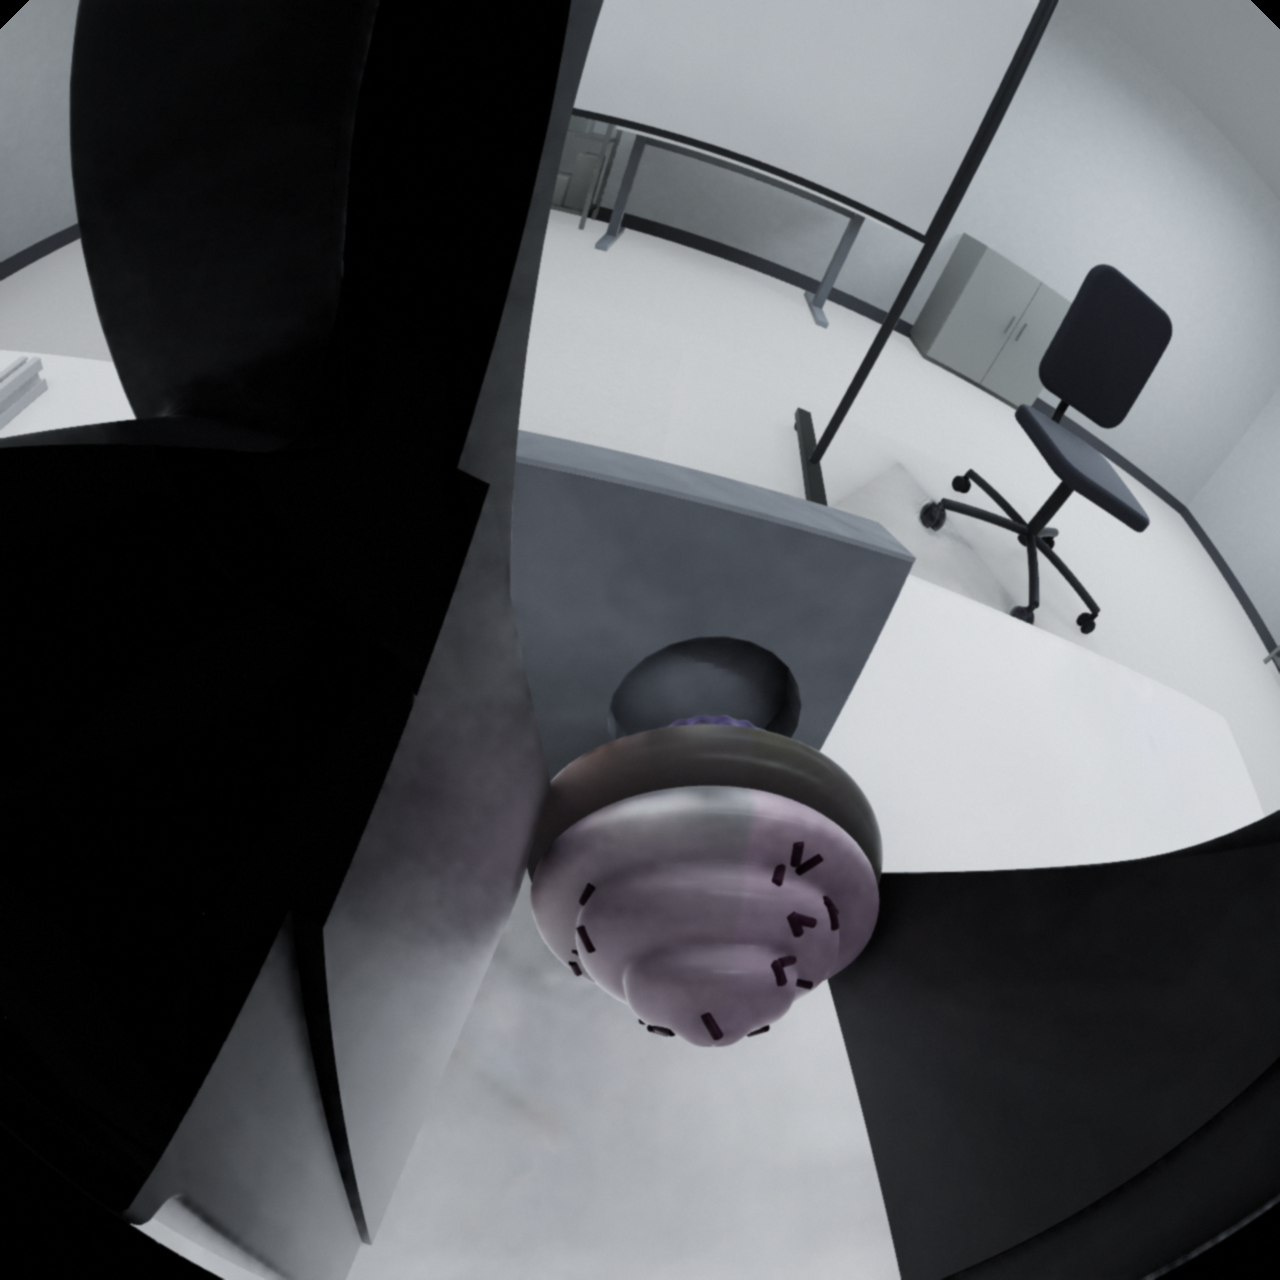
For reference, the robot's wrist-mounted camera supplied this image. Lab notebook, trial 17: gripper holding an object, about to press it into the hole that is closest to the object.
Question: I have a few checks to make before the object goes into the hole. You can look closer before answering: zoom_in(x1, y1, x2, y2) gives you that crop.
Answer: zoom_in(220, 520, 870, 1170)
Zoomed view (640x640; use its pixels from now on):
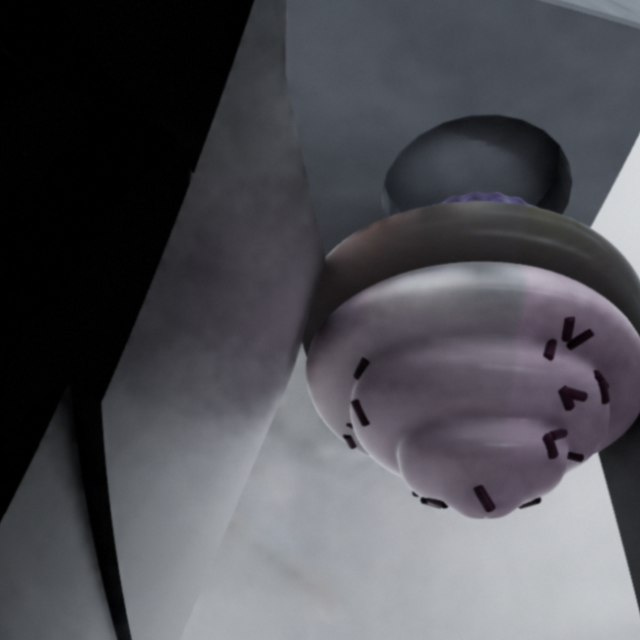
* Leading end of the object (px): [481, 254]
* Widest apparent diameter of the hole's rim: 193 px
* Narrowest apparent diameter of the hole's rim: 148 px
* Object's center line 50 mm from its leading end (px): [485, 497]
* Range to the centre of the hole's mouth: 12.9 cm
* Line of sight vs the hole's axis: 39.9°
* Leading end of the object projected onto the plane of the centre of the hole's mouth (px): [468, 188]
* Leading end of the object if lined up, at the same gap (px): [492, 263]
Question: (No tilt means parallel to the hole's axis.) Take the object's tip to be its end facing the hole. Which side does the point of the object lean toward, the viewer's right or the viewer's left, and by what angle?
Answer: The viewer's right, 5.4°
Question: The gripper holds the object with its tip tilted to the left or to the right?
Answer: The tip is tilted to the right.
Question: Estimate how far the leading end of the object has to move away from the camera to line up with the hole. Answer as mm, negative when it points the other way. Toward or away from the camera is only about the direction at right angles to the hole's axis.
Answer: 2.9
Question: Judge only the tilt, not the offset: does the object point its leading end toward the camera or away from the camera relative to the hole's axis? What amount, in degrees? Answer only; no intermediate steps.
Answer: Away, 7.0°
